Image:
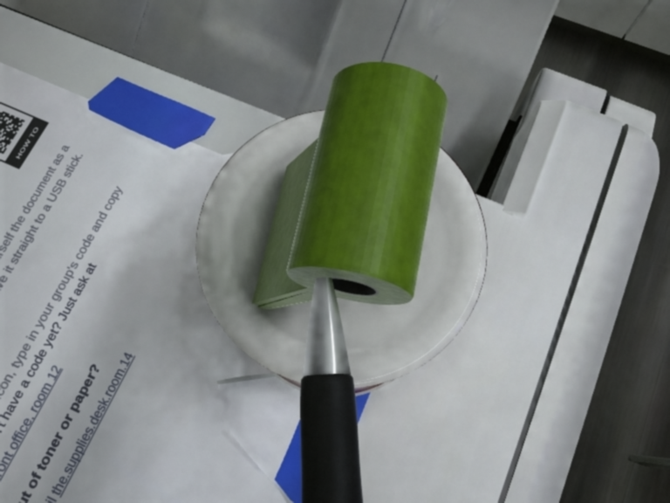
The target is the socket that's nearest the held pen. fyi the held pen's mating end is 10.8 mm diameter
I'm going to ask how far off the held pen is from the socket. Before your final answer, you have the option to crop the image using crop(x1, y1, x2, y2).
crop(200, 180, 480, 460)
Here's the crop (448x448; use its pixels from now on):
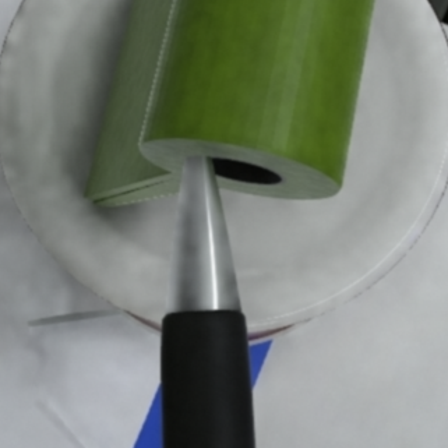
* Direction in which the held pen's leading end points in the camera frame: [-0.04, -0.96, 0.27]
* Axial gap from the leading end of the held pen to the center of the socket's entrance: 1.5 mm
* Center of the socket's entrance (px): (238, 171)
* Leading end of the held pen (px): (197, 158)
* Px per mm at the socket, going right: 7.4
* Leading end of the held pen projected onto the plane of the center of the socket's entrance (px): (200, 146)
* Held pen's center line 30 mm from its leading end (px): (207, 409)

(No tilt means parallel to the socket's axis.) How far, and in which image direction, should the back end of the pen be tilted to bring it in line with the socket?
14° to the left
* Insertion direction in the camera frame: [0.21, -0.94, 0.27]

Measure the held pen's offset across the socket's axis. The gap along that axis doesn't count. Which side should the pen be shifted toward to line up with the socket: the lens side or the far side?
the far side

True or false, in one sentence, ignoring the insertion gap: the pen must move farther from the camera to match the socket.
True, it must move farther from the camera.
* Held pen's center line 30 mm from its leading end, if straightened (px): (143, 404)

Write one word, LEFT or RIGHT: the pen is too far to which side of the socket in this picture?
LEFT

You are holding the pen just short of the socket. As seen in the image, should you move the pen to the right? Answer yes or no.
Yes
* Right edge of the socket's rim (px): (281, 180)
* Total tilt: 14°
